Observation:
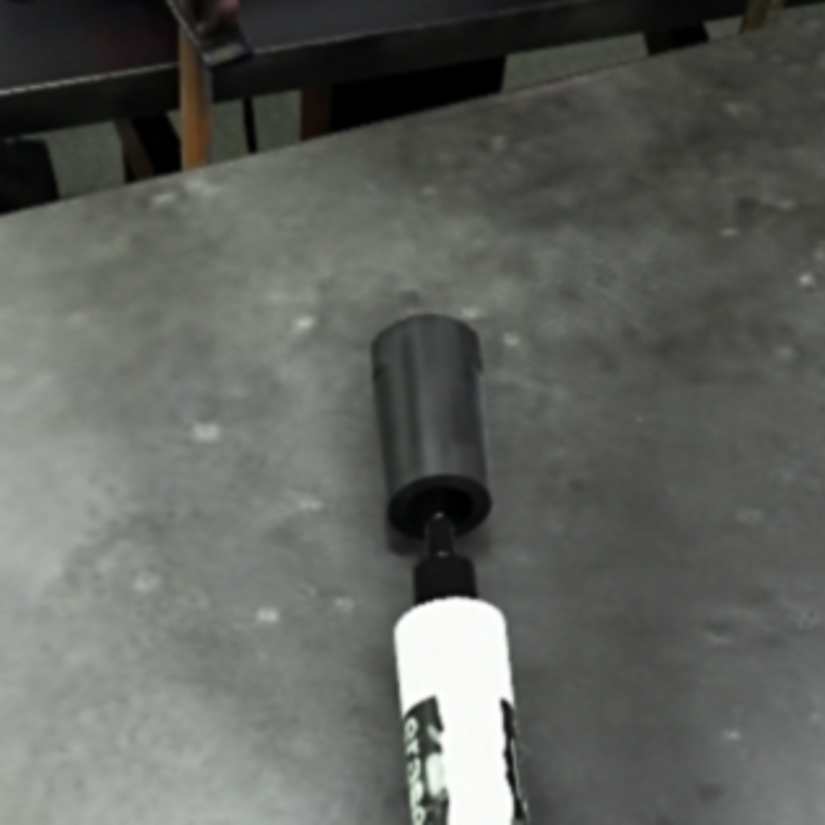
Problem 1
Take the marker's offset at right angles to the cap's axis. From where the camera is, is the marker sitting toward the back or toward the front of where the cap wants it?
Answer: front
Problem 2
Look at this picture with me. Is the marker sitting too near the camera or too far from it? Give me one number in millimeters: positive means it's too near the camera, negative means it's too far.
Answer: +1.6 mm
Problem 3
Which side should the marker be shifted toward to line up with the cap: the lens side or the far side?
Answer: the far side
